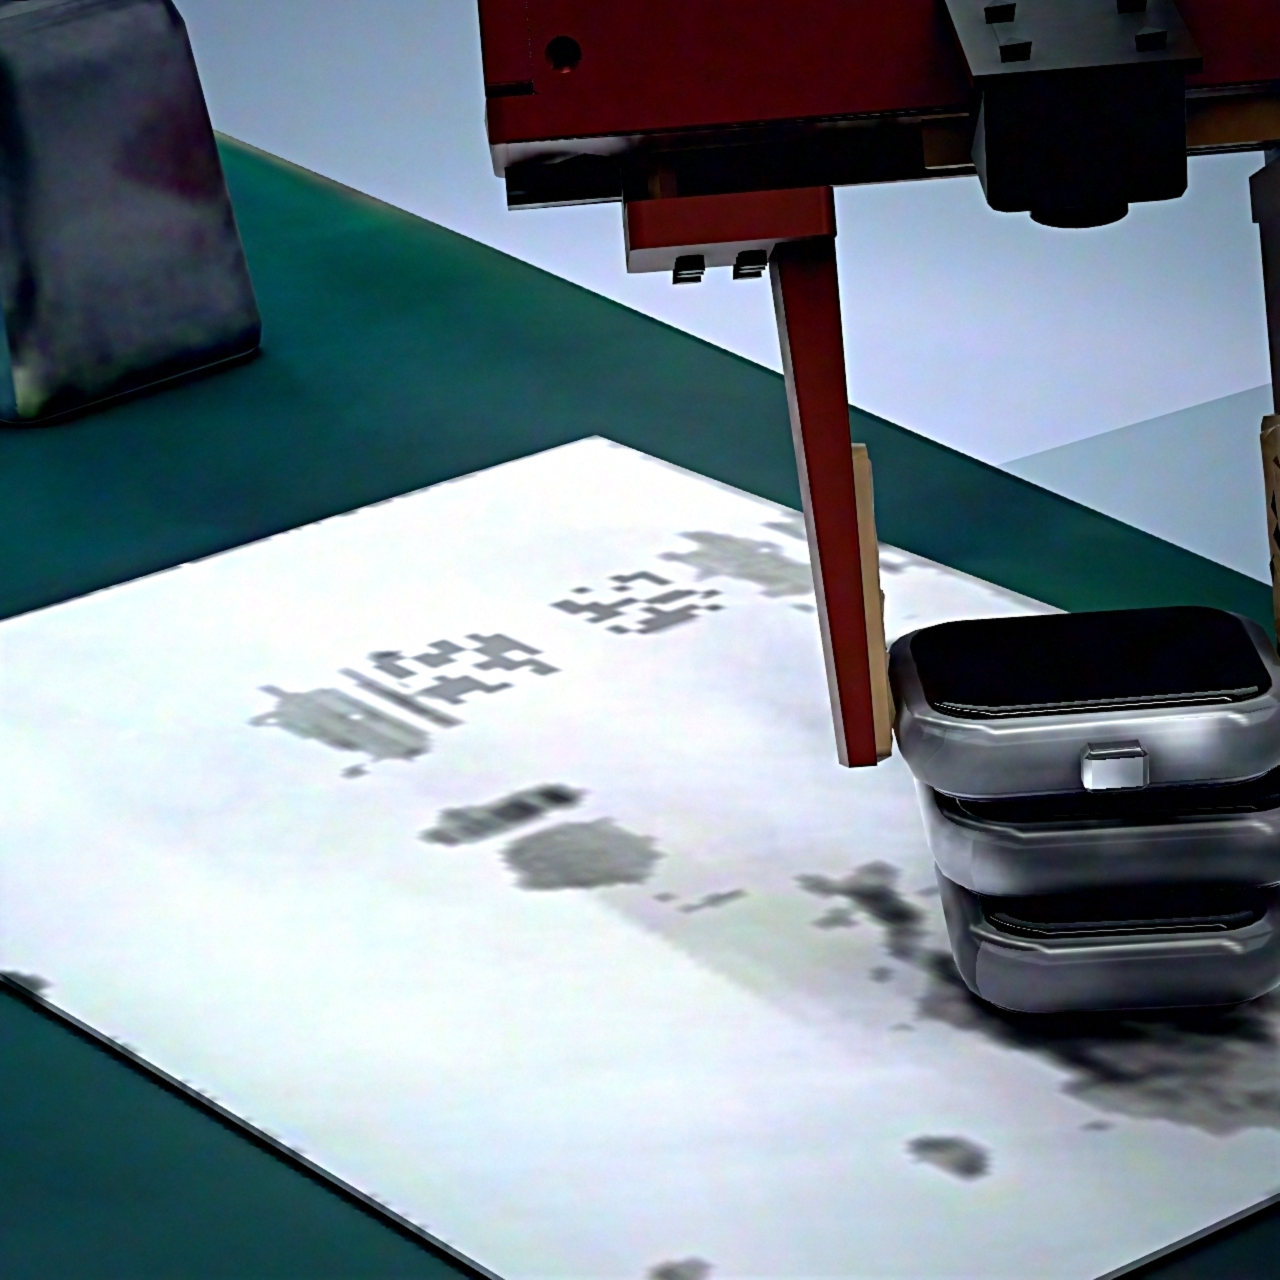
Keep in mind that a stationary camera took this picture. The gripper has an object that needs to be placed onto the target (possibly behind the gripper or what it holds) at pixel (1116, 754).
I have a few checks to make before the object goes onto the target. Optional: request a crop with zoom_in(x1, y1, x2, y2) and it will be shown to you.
zoom_in(570, 390, 1280, 1100)
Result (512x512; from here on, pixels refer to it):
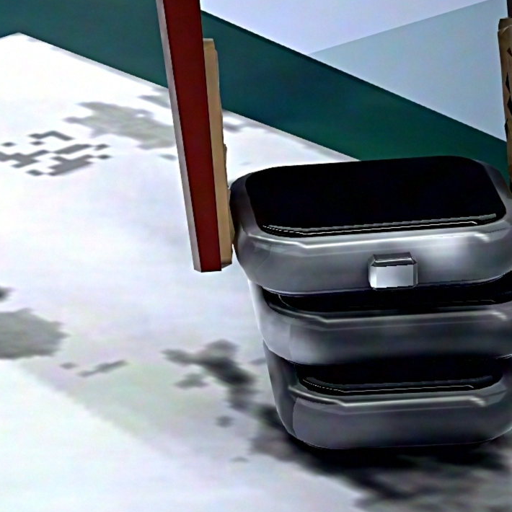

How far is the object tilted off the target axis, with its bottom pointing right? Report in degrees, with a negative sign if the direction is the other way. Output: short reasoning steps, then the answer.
Bottom at [375, 265]
10 mm back along its center line: [373, 212]
If it were straight, that would be at [375, 213]
The difference has a component of 1.4 px left
At about 5.65 px/mm, that's 1.4 / 5.65 = 0.2 mm
Its upper end leans asin(0.2 / 10) = 1° that way, so its bottom points right
=> 1

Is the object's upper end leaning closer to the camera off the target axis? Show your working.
Bottom at [375, 265]
10 mm back along its center line: [373, 212]
If it were straight, that would be at [375, 213]
The difference has a component of 0.8 px farther from the camera
At about 2.13 px/mm, that's 0.8 / 2.13 = 0.4 mm
Its upper end leans asin(0.4 / 10) = 2° that way, so its bottom points closer to the camera
=> No

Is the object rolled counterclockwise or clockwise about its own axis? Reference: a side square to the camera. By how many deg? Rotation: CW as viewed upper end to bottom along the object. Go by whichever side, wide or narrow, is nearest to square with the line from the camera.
7 degrees counterclockwise

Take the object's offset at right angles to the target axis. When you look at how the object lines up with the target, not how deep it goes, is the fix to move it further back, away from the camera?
Yes

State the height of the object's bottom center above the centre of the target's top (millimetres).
1.8

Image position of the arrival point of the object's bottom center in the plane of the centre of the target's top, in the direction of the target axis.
[375, 274]
